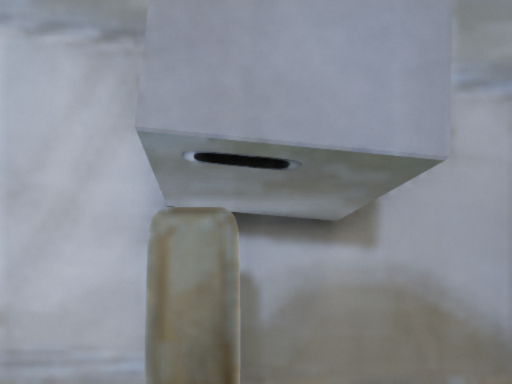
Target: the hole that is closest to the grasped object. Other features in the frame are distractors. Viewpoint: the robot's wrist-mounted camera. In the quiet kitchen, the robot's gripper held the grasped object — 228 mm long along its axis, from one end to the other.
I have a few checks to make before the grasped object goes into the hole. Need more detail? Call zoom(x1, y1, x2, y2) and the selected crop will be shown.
zoom(50, 60, 340, 350)
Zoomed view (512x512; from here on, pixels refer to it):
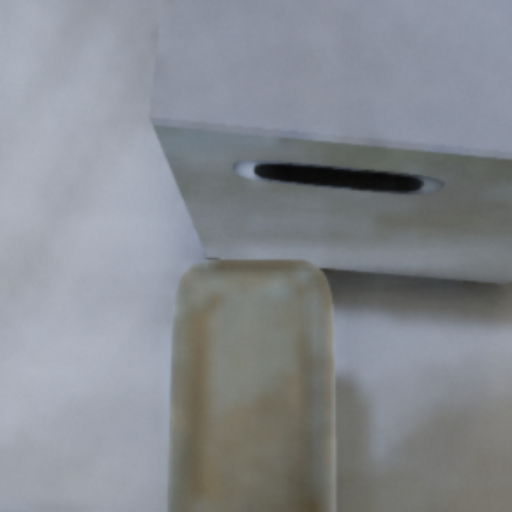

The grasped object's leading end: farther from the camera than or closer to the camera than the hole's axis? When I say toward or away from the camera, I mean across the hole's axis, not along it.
Closer

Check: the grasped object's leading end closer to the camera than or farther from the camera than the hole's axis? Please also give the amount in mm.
7.0 mm closer

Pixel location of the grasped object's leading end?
(254, 260)

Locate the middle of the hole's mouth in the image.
(338, 178)

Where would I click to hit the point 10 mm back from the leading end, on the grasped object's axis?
(253, 369)

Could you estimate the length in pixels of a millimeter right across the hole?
9.9

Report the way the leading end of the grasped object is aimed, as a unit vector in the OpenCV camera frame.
[0.00, -0.98, 0.17]

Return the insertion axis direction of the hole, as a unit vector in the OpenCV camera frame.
[0.08, -0.98, 0.18]

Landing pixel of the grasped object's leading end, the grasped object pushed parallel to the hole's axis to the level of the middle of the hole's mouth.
(264, 154)

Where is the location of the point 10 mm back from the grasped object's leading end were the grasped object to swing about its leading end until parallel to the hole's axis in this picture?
(244, 369)
